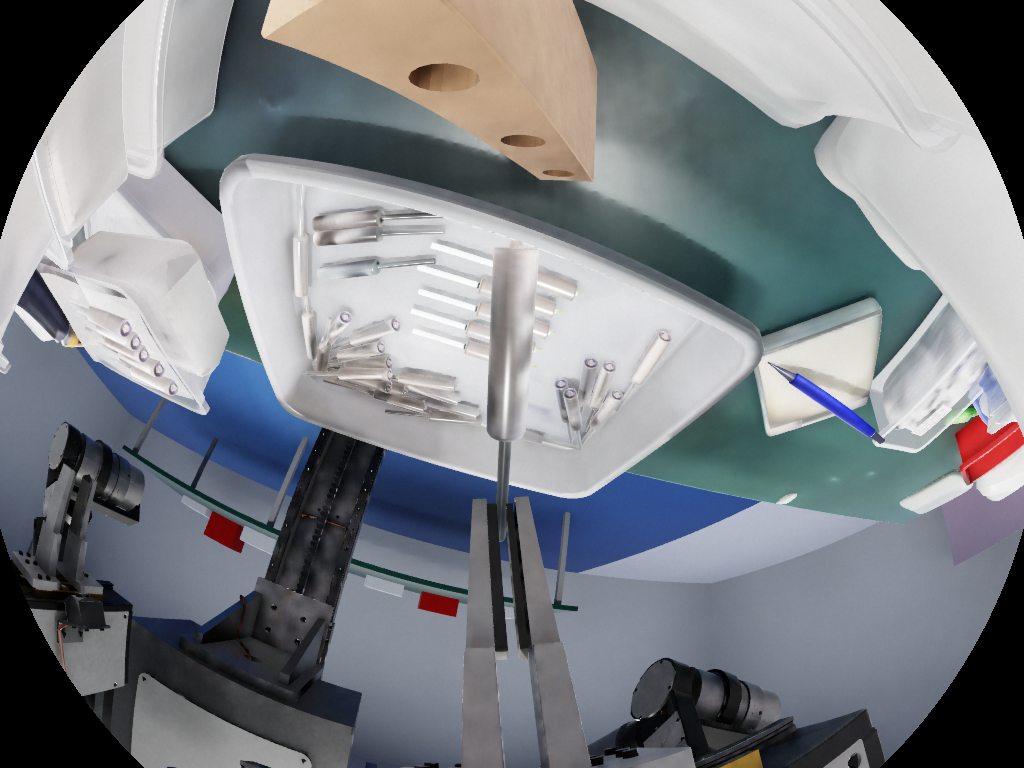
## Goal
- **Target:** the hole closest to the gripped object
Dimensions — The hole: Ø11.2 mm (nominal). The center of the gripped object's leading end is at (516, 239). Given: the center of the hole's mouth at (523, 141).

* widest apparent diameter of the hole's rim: 45 px
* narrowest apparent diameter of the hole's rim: 12 px
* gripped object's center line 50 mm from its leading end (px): (505, 434)
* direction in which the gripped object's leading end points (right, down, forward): [0.06, -0.93, -0.37]
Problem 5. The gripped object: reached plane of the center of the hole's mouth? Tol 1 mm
no
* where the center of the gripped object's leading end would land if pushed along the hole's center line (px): (522, 130)
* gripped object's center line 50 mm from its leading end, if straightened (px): (506, 435)
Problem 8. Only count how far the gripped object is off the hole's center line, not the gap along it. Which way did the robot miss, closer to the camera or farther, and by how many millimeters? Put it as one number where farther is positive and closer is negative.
-8.8 mm
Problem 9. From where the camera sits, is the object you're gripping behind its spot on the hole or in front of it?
In front
